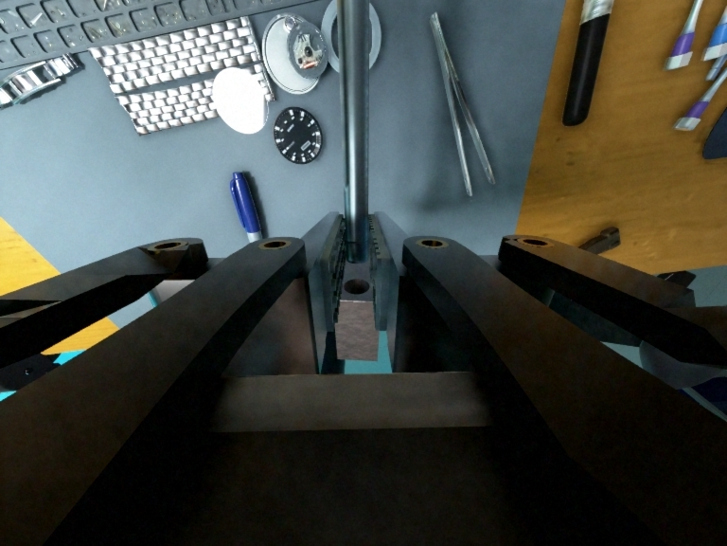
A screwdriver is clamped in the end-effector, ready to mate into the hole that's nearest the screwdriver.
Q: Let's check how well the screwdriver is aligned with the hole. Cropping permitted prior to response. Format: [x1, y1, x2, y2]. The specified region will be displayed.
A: [280, 160, 450, 330]
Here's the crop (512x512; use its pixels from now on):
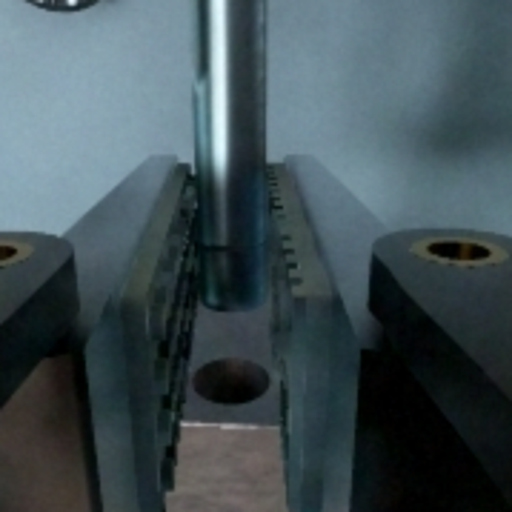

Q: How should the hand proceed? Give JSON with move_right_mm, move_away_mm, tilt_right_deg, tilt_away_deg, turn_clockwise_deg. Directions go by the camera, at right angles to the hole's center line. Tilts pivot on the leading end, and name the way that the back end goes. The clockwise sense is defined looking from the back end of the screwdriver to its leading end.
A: {"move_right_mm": -0.4, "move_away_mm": 0.0, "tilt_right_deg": 0, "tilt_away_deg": -9, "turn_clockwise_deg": 0}
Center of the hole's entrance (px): [231, 380]
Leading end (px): [232, 300]
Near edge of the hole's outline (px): [231, 405]
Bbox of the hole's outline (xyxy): [192, 358, 270, 404]
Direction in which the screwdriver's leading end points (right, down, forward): [0.00, 0.91, 0.41]

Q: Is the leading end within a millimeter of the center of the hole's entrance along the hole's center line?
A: No
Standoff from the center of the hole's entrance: 16.3 mm
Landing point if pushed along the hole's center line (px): [233, 380]
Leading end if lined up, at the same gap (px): [230, 301]
